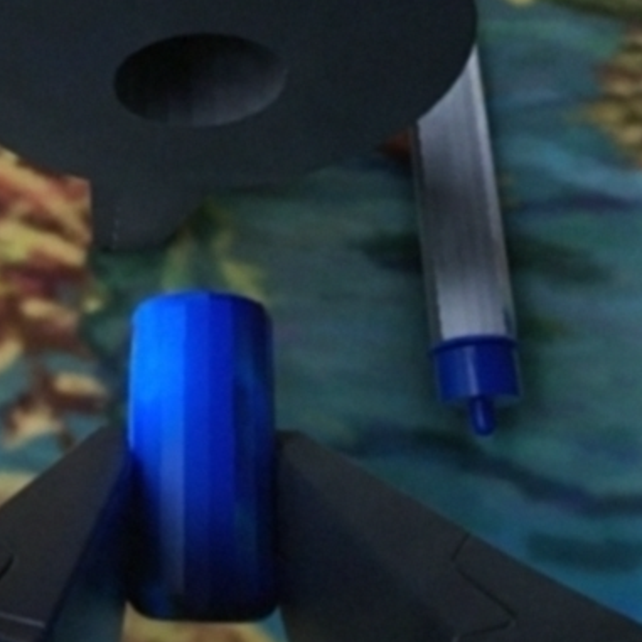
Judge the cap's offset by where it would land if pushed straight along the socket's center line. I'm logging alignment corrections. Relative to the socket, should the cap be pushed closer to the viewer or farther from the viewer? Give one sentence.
It should be pushed closer to the viewer.
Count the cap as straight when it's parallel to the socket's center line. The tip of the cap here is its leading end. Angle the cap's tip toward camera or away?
toward
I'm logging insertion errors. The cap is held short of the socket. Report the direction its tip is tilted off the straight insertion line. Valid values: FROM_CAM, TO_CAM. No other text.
FROM_CAM
